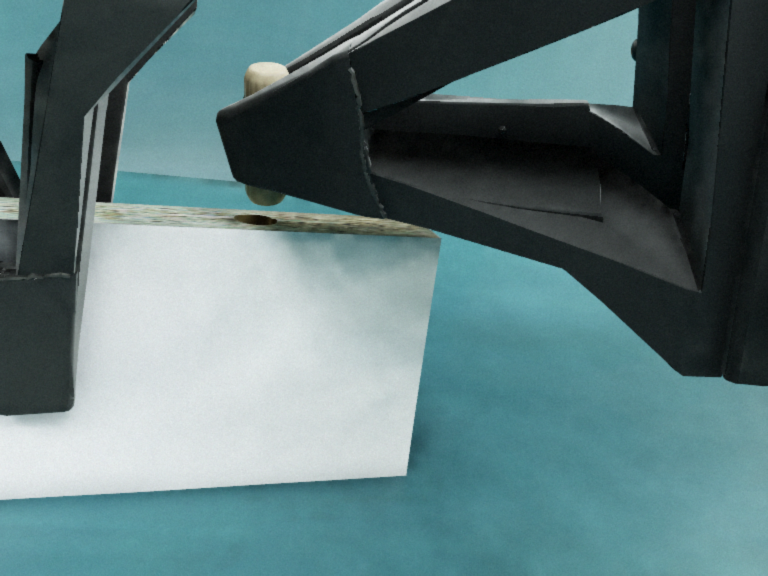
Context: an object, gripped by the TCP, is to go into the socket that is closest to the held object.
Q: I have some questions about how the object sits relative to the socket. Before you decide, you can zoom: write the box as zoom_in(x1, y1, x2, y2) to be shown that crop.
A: zoom_in(180, 20, 400, 240)
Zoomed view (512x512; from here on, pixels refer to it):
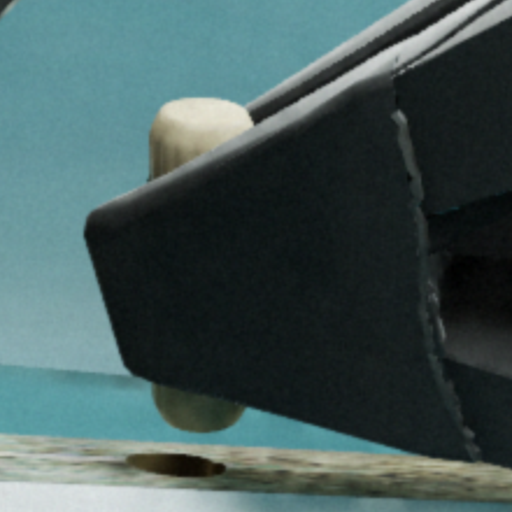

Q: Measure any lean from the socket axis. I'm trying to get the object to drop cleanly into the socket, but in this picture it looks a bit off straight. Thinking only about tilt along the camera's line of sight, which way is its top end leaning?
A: Toward the camera

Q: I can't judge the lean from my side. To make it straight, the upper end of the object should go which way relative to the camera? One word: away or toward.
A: away

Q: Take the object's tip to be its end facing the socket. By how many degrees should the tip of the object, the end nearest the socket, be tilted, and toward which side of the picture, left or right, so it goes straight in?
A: 3° to the left

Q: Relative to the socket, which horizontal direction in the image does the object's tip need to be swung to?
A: Left

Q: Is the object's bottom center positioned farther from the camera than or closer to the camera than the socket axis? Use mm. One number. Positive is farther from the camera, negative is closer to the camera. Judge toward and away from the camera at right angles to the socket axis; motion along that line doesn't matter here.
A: -0.9
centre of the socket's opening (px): [175, 464]
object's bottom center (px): [201, 417]
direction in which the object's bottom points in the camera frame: [-0.11, 0.82, 0.56]
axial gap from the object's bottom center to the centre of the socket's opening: 4.3 mm
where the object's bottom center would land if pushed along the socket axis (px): [198, 468]
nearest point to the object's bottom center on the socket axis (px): [178, 413]
